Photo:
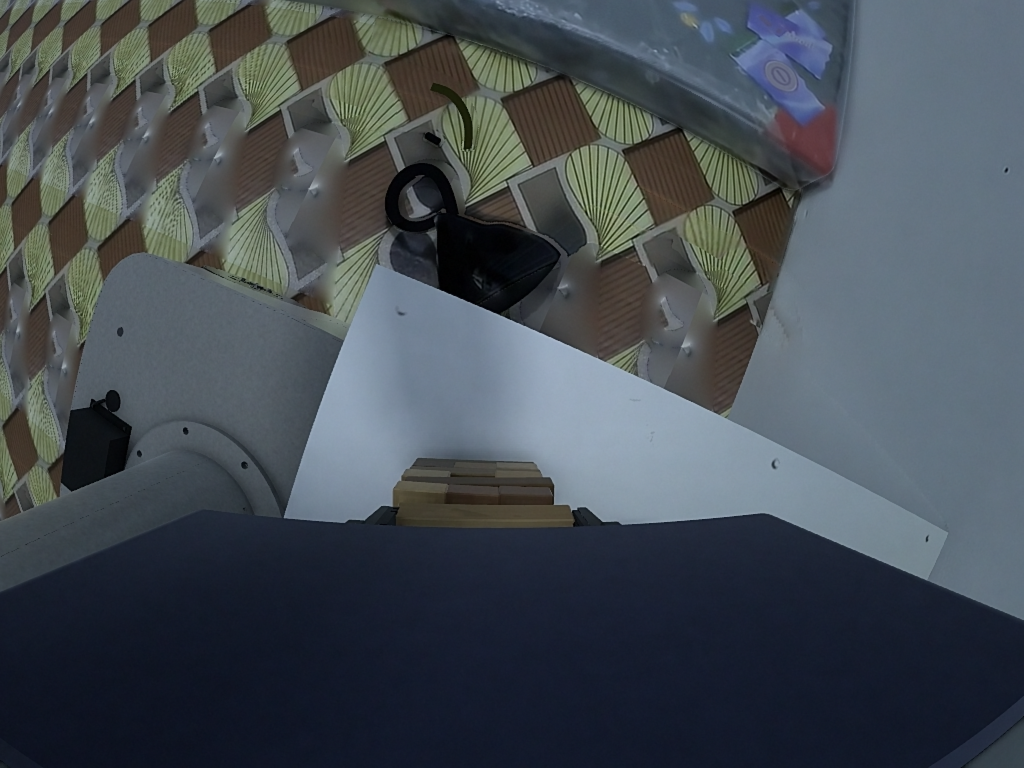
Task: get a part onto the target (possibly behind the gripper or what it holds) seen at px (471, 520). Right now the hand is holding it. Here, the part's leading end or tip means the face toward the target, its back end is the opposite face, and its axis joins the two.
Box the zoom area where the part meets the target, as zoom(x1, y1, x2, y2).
zoom(350, 330, 620, 600)
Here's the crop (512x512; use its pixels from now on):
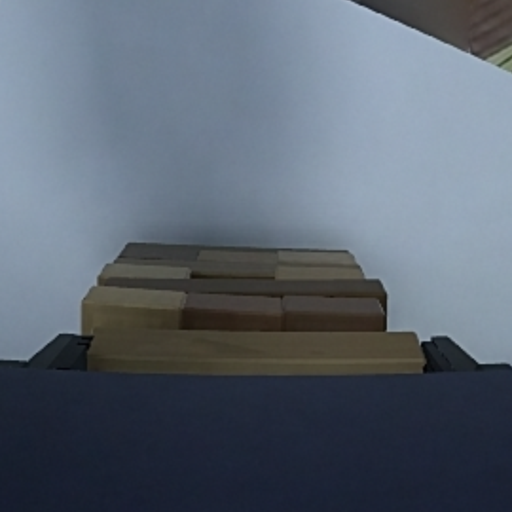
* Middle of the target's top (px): (230, 360)
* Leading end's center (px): (253, 377)
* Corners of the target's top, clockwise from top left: (179, 308), (284, 312), (280, 410), (178, 406)
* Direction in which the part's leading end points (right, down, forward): [-0.05, -0.20, 0.98]
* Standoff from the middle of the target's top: 7.7 mm
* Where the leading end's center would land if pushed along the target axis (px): (254, 364)
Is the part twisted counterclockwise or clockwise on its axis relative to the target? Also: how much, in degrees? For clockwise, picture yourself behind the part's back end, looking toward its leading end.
Counterclockwise, 1 degree
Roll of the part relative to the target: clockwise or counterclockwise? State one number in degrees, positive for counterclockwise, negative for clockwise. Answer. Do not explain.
1
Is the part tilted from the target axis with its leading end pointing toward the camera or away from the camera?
Toward
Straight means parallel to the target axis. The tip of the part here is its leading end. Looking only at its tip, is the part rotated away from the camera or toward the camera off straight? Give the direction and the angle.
Toward the camera, 8°
